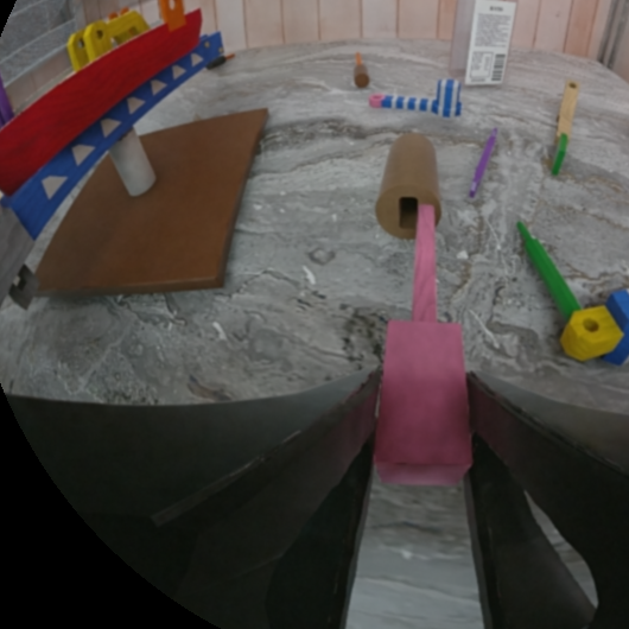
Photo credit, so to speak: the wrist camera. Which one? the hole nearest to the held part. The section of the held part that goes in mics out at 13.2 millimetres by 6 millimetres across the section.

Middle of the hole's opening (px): (408, 213)
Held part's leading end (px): (425, 214)
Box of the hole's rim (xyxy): [398, 196, 417, 229]
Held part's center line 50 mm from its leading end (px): (423, 315)
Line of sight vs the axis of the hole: 32°
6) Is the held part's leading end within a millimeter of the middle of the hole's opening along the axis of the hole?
Yes
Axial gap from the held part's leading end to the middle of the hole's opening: 0.3 mm
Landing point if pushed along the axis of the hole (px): (425, 214)
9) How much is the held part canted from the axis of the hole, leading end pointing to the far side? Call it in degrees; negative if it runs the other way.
1
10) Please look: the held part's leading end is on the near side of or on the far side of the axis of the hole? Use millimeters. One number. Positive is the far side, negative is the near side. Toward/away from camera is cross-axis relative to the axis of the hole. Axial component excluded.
0.2
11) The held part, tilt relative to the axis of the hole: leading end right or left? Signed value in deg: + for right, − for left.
2
